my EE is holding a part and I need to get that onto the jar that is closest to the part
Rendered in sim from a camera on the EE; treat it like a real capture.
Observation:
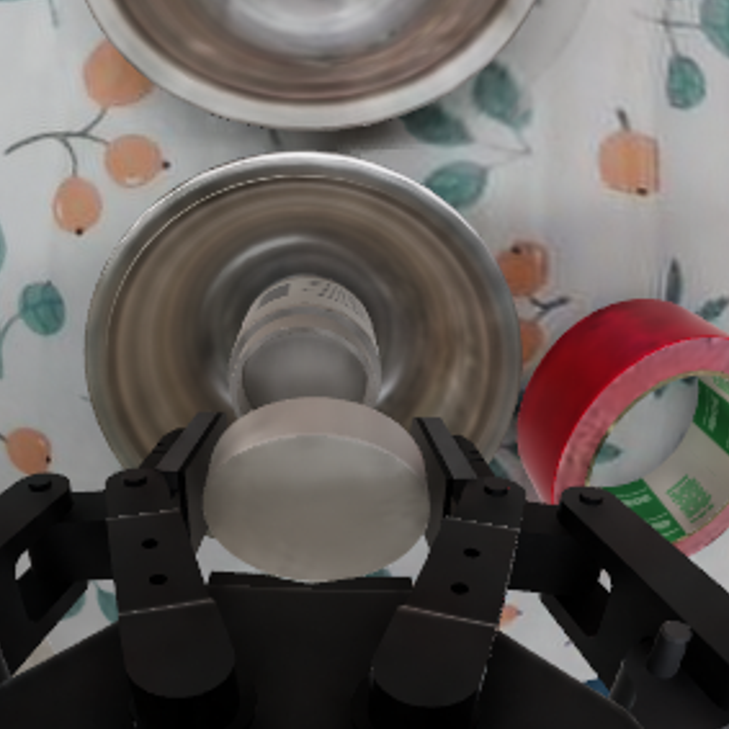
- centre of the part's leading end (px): [317, 480]
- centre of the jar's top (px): [303, 395]
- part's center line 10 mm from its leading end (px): [316, 512]
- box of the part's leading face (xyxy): [211, 396, 424, 545]
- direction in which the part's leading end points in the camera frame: [0.01, -0.56, 0.83]
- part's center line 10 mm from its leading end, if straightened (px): [316, 505]
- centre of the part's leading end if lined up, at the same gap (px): [298, 467]
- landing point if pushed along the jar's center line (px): [318, 406]
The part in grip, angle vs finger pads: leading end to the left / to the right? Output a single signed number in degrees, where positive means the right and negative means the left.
0
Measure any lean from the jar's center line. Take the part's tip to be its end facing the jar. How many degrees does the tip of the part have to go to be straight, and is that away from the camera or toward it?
13°, away from the camera
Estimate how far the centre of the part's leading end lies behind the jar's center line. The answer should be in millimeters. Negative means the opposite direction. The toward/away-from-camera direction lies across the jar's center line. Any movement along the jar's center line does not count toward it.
3.3
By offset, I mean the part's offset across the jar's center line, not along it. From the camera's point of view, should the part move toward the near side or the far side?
Toward the near side.
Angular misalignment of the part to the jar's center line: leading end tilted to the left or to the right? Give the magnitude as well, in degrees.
0 degrees
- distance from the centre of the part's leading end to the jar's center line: 5.7 mm
